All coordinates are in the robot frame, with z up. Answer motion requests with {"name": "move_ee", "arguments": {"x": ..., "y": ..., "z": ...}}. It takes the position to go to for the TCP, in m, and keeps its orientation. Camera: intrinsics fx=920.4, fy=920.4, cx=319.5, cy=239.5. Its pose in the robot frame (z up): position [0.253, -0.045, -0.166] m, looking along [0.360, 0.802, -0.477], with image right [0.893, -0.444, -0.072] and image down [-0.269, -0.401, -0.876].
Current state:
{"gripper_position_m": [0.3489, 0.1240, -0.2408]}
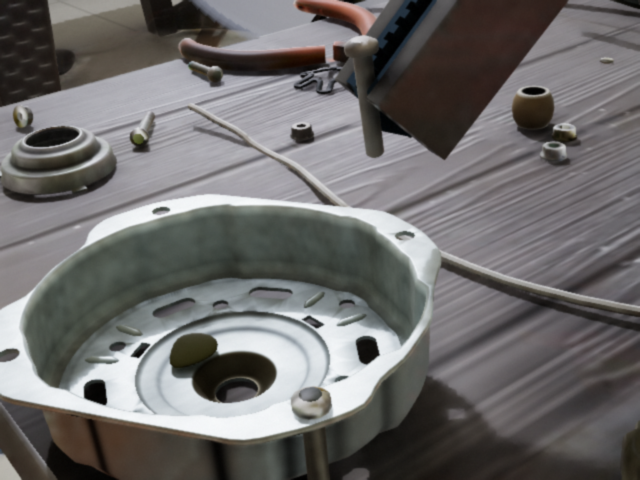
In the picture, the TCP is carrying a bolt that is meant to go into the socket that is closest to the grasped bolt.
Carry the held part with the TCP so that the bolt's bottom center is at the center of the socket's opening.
{"name": "move_ee", "arguments": {"x": 0.3540, "y": 0.1206, "z": -0.2616}}

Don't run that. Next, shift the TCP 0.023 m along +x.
{"name": "move_ee", "arguments": {"x": 0.3719, "y": 0.1240, "z": -0.2408}}
